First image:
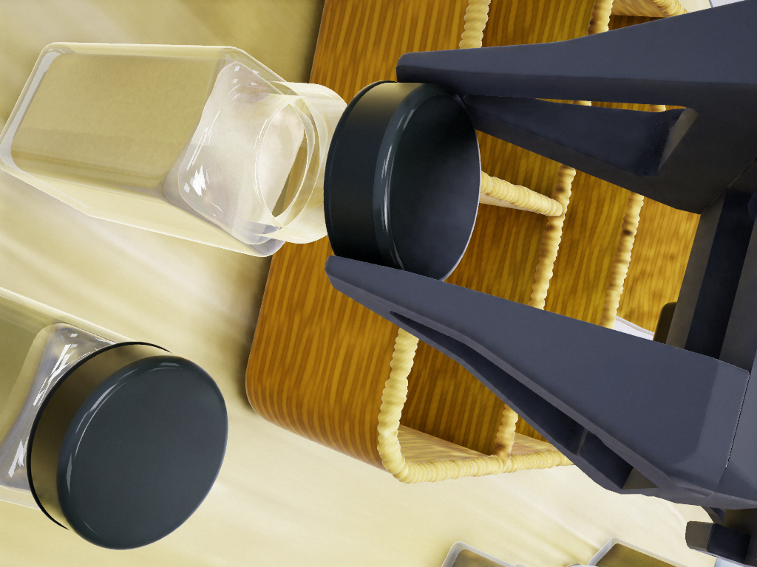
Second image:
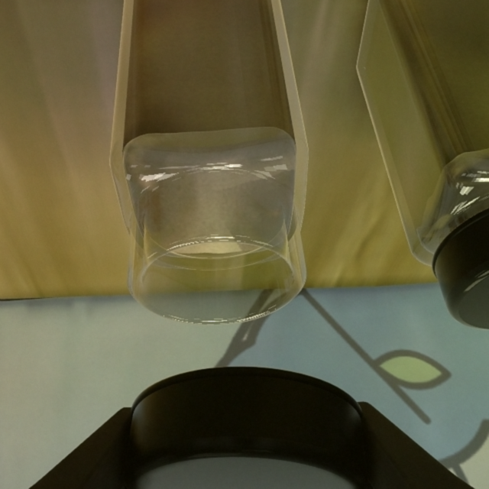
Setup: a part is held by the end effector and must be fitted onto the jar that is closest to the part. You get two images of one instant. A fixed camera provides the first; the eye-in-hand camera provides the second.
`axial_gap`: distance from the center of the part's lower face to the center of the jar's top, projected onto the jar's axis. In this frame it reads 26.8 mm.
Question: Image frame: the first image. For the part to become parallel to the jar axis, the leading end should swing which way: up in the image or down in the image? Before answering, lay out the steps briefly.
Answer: Leading end at (382,185)
10 mm back along its center line: (423,188)
If it were straight, that would be at (418,190)
The difference has a component of 2.9 px up in the image
At about 4.88 px/mm, that's 2.9 / 4.88 = 0.6 mm
Its tail end leans asin(0.6 / 10) = 3° that way, so its leading end points down in the image
Answer: Up

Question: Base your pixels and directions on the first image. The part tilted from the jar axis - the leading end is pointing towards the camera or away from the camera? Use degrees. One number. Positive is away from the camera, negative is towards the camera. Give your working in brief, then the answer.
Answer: Leading end at (382,185)
10 mm back along its center line: (423,188)
If it were straight, that would be at (418,190)
The difference has a component of 4.3 px away from the camera
At about 2.97 px/mm, that's 4.3 / 2.97 = 1.4 mm
Its tail end leans asin(1.4 / 10) = 8° that way, so its leading end points towards the camera
Answer: -8

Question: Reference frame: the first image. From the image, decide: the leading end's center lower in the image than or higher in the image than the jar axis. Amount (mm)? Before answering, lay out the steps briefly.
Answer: Leading end at (382,185), jar at (311,165)
Gap along the axis ≈ 26.8 mm
Pushed straight on, it lands at (294,171)
Its miss has a component of 8.0 px down in the image
Scale that way ≈ 4.31 px/mm
Offset = 8.0 / 4.31 = 1.9 mm
Answer: Lower, 1.9 mm

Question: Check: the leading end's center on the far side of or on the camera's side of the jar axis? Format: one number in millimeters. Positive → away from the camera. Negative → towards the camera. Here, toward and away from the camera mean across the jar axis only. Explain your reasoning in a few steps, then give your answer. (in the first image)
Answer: The first image: leading end at (382,185), jar at (311,165)
The second image: leading end at (246,420), jar at (219,288)
Let g be the gap along the axis, d the offset away from the first image's camera, and s the offset downward in the first image
s ≈ 1.9 mm
In the first image it looks 15.3 mm out along the axis: 0.71 g + 0.7 d = 15.3
In the second image it looks 25.4 mm out along the axis: 0.87 g - 0.46 d - 0.19 s = 25.4
Solving: g = 26.8 mm, d = -5.3 mm
Answer: -5.3
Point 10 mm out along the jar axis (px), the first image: (342,170)
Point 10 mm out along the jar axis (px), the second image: (221,331)
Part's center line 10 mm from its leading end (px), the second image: (245,475)
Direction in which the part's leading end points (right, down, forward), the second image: [0.03, -0.76, 0.65]
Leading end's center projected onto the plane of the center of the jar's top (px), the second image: (236,296)

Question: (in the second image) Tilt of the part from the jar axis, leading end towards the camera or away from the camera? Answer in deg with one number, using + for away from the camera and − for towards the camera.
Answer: +7

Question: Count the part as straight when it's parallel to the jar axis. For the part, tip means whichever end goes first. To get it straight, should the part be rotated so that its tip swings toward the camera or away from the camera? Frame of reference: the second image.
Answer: Toward the camera
